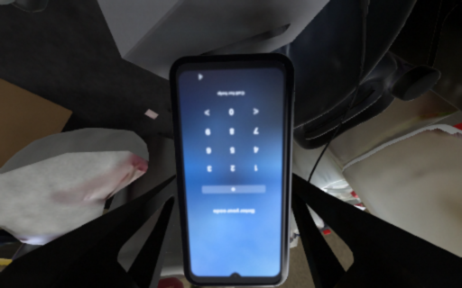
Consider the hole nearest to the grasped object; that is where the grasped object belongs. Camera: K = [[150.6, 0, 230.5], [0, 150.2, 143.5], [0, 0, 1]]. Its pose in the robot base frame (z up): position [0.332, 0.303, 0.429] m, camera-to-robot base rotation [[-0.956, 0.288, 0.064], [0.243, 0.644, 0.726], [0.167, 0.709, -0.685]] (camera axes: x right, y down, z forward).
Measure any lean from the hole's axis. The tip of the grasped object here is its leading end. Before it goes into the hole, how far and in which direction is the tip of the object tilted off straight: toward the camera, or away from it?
7° away from the camera
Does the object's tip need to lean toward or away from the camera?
It needs to lean toward the camera.
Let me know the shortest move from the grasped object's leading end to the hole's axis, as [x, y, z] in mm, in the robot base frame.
[-3.1, 8.4, -12.4]
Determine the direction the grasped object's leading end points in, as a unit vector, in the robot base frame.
[-0.27, -0.74, -0.62]
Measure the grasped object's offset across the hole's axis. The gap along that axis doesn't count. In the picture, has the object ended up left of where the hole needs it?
Yes
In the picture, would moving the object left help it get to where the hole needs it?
No
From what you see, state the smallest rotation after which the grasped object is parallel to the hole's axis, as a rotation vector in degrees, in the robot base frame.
[-5, -9, 13]
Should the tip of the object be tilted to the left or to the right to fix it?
The tip should be tilted to the left.
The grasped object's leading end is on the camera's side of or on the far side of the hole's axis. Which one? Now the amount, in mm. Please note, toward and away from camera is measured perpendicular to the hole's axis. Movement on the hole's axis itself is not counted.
15.3 mm to the camera's side
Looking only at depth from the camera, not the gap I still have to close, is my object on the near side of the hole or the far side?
It's on the near side.
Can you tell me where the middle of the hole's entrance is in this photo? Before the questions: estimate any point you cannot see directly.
[230, 48]
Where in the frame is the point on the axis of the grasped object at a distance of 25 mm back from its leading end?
[231, 95]
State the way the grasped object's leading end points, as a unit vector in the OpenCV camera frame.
[-0.03, -0.99, -0.13]
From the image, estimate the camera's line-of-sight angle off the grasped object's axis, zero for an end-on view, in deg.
67
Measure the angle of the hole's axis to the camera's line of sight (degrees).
71
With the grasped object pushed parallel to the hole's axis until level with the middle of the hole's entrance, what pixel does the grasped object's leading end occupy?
[226, 40]
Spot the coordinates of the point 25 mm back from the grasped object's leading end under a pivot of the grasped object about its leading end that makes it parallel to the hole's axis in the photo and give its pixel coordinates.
[241, 94]
